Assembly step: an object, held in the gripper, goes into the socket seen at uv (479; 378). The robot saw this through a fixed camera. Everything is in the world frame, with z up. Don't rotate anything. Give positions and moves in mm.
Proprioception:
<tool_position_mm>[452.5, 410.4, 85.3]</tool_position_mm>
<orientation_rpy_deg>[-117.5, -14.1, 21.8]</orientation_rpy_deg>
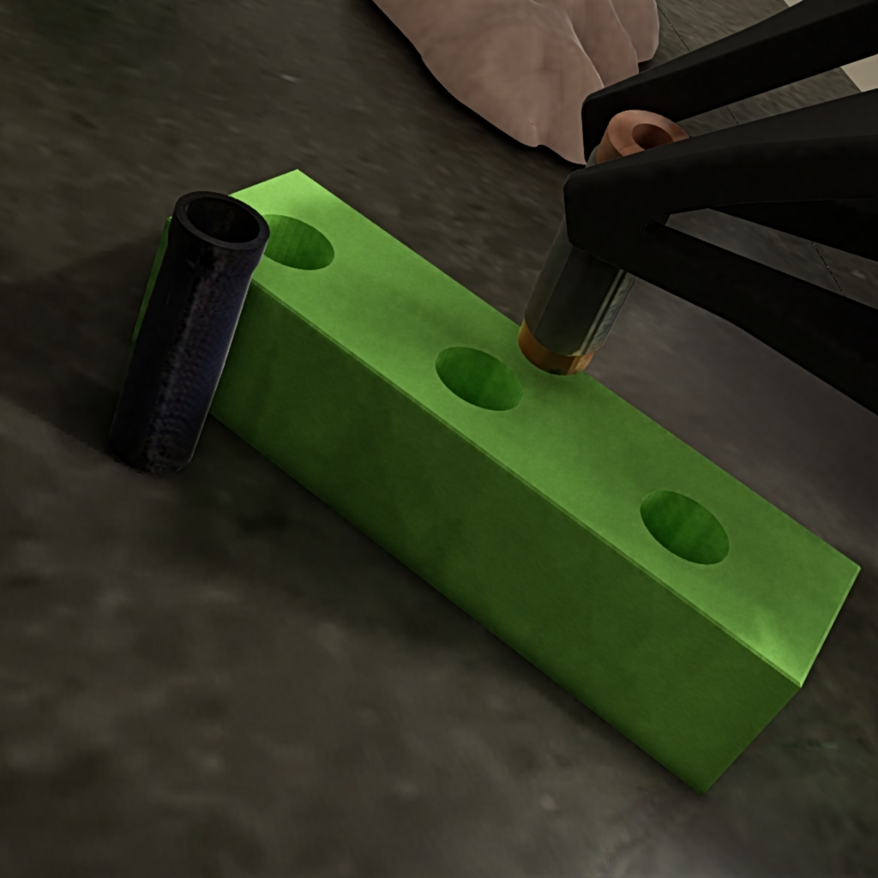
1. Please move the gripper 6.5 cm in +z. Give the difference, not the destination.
[0.0, 0.0, 65.0]
